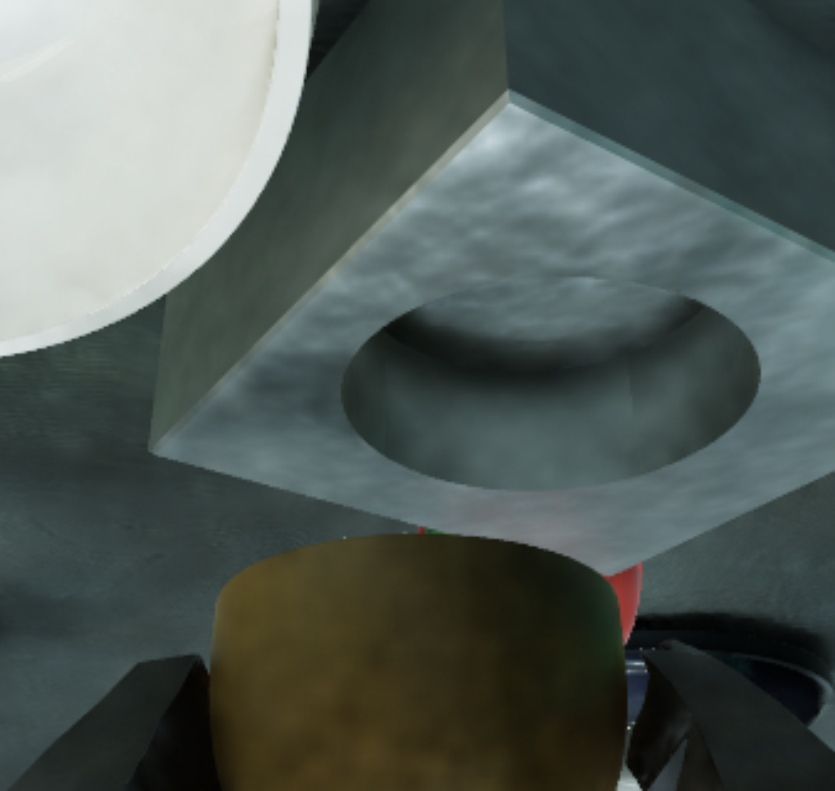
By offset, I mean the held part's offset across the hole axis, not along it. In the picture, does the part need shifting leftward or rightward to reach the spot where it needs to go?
It needs shifting rightward.
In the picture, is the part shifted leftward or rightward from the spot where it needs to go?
It's shifted leftward.
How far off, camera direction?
1 mm too far from the camera.
